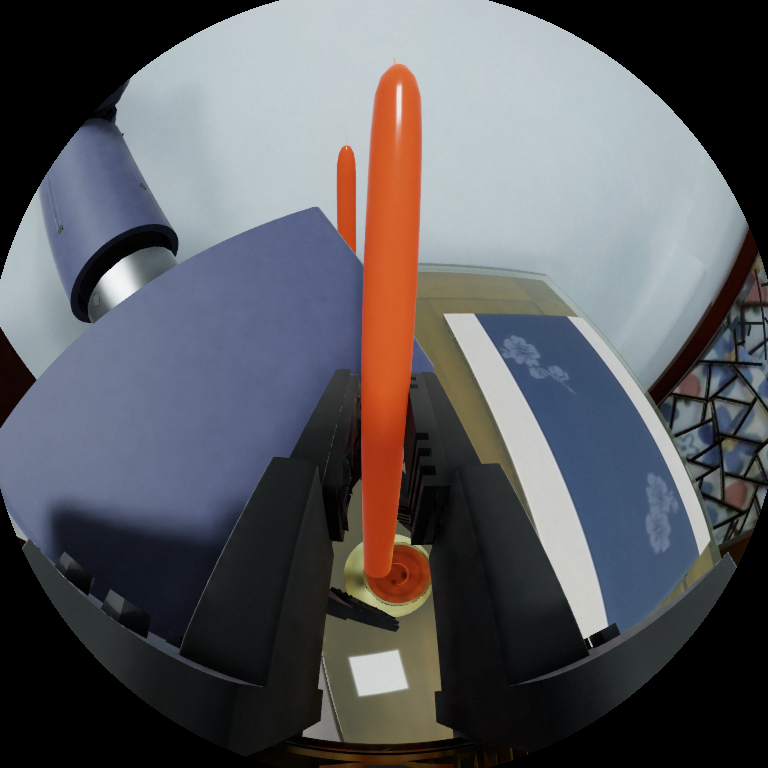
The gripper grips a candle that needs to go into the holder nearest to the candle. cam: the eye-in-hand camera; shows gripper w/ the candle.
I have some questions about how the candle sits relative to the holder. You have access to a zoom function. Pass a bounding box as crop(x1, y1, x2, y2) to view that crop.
crop(290, 480, 470, 660)
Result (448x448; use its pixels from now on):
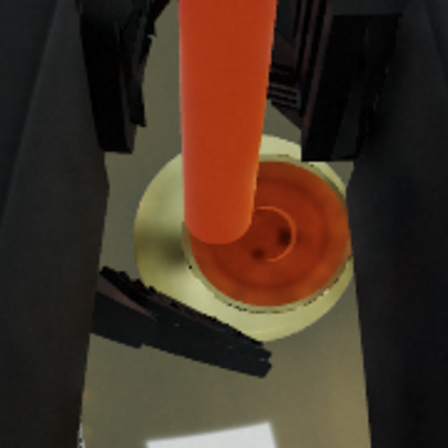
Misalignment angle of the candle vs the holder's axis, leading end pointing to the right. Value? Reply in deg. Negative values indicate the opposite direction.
+0.3
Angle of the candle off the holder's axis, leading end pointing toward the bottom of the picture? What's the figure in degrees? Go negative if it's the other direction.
+24.1
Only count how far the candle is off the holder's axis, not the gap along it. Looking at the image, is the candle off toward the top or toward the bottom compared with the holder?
It's off toward the top of the image.
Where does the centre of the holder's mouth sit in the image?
x=269, y=233
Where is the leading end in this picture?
x=217, y=218
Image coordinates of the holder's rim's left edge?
x=192, y=233
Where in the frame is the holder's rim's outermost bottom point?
x=270, y=304
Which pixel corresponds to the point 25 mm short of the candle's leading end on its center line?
x=220, y=145
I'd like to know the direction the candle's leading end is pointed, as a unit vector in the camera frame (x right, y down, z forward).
[-0.04, 0.91, 0.42]
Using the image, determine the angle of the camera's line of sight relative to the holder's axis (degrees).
5.5
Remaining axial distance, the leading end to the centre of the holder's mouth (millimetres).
Hard to tell when looking along the axis: probably 16 to 32 mm. A side view would settle it.
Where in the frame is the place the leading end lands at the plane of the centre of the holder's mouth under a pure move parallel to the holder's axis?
x=215, y=222
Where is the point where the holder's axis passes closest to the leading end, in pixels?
x=280, y=230
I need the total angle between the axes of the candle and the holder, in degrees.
24.1
